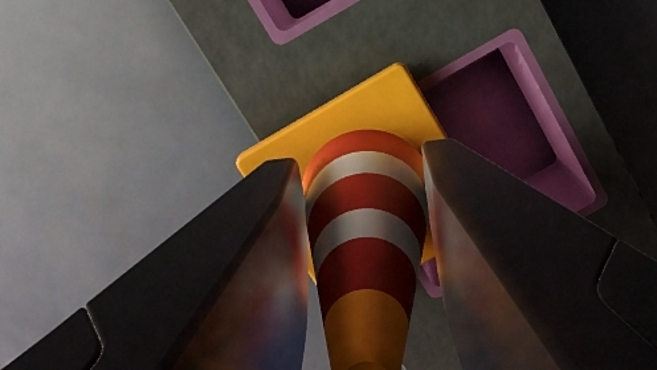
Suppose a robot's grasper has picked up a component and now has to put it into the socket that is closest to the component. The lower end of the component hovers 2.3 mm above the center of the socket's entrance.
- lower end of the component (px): [367, 186]
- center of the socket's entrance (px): [473, 168]
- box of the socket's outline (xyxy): [342, 38, 598, 289]
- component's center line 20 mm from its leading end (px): [367, 246]
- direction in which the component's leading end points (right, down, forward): [-0.04, -0.19, 0.98]
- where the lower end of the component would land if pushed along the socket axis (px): [367, 181]
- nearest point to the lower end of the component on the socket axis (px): [476, 173]
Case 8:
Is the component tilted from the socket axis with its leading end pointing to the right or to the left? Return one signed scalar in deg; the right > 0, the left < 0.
1.0
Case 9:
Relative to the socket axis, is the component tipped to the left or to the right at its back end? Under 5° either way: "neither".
neither
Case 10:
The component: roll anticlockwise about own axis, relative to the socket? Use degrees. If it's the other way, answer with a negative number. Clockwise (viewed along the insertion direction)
0.8
